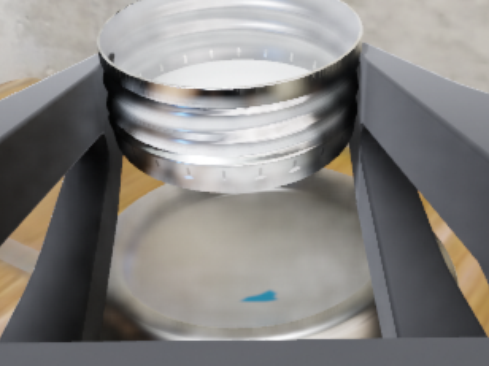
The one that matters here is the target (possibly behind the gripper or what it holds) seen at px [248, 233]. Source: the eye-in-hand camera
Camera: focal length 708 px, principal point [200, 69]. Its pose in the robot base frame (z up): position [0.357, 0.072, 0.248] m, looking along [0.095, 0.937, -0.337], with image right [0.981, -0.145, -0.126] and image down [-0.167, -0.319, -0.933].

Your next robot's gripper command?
Tilt the held cap's top 3° left and 7° to the far side, pivoting on its bottom. Then guide it straight in.
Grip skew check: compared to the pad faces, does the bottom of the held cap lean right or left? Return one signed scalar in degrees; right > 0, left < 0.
0
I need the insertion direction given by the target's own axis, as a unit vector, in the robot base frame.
[0.00, 0.00, -1.00]
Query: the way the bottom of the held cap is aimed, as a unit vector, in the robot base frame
[-0.04, 0.13, -0.99]
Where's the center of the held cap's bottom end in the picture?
[233, 124]
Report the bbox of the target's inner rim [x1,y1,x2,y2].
[116, 168, 385, 324]
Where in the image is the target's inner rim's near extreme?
[259, 324]
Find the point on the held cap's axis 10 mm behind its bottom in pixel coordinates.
[230, 68]
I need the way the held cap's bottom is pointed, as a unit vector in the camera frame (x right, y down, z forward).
[0.07, 0.89, 0.45]
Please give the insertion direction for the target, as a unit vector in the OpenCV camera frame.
[0.13, 0.93, 0.34]
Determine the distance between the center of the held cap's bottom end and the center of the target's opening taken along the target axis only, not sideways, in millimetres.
19.8
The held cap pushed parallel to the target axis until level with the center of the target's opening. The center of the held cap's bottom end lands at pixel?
[246, 231]
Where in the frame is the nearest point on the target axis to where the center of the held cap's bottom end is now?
[235, 125]
